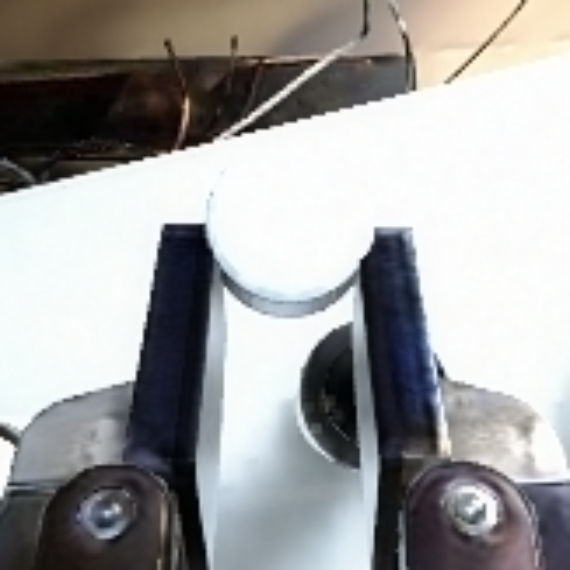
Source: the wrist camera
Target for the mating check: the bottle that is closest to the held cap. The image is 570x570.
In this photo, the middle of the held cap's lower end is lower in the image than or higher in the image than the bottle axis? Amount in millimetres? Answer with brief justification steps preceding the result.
Leading end at (288, 240), bottle at (380, 392)
Gap along the axis ≈ 15.6 mm
Pushed straight on, it lands at (288, 259)
Its miss has a component of 132.3 px up in the image
Scale that way ≈ 6.76 px/mm
Offset = 132.3 / 6.76 = 19.6 mm
Answer: 19.6 mm higher
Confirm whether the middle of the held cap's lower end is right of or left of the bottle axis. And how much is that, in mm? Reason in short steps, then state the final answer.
Leading end at (288, 240), bottle at (380, 392)
Gap along the axis ≈ 15.6 mm
Pushed straight on, it lands at (288, 259)
Its miss has a component of 90.0 px left
Scale that way ≈ 6.71 px/mm
Offset = 90.0 / 6.71 = 13.4 mm
Answer: 13.4 mm left
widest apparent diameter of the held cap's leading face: 157 px
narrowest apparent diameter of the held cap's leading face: 153 px
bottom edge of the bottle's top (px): (381, 449)
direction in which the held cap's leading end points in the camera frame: [-0.01, 0.26, 0.97]
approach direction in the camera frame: [0.00, 0.26, 0.97]
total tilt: 1°
